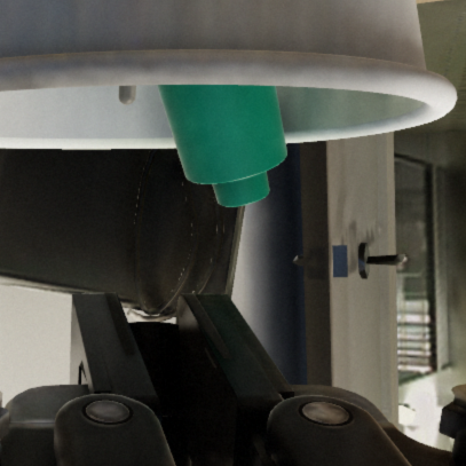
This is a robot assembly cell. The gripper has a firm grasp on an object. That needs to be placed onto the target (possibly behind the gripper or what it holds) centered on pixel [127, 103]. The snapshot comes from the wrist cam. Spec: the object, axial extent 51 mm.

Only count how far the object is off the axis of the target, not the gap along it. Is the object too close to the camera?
No.

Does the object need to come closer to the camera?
Yes.

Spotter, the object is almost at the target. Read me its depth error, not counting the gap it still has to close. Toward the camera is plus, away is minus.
-4.3 mm

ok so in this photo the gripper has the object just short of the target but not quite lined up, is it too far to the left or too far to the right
too far to the right

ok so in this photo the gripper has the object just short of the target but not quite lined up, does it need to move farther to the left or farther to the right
farther to the left

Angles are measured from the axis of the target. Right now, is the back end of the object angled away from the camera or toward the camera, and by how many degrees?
Toward the camera, 17.7 degrees

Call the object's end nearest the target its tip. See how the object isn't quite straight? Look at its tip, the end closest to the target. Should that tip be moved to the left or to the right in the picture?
Right

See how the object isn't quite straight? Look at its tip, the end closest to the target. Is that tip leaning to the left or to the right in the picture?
Left

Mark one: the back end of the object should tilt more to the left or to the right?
left
